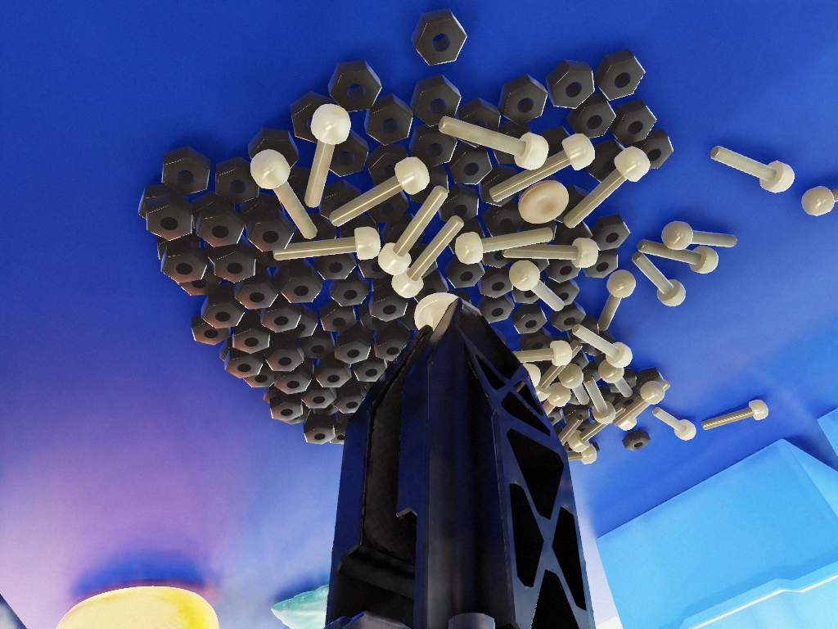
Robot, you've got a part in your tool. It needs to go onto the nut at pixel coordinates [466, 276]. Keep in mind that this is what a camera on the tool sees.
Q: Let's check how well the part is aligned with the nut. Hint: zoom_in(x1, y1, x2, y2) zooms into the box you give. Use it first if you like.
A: zoom_in(340, 190, 520, 370)
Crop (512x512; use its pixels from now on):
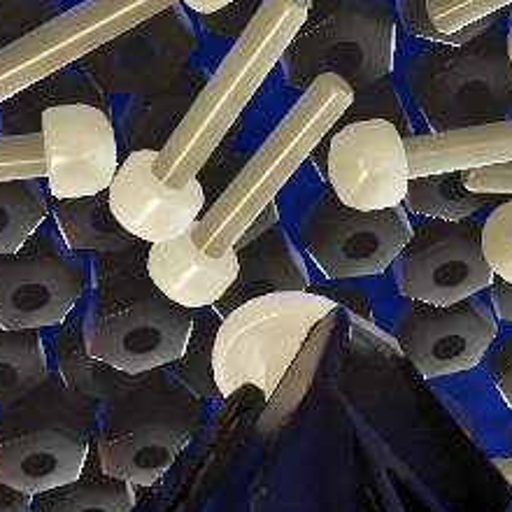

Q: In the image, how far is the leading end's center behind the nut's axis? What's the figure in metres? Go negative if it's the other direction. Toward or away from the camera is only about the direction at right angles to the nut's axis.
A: 0.0011

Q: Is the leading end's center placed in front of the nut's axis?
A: No

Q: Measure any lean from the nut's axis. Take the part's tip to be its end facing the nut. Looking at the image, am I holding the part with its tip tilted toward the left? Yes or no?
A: No

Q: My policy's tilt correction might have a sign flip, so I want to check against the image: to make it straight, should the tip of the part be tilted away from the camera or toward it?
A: The tip should be tilted toward the camera.

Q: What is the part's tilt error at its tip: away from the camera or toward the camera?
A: The tip is off by 12° away from the camera.

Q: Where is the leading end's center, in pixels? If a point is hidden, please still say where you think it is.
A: (291, 353)

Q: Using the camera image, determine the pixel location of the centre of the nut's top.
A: (360, 245)

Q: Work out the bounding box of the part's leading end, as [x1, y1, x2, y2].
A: [214, 291, 369, 411]

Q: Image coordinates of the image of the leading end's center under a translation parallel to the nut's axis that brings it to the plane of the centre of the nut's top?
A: (271, 283)
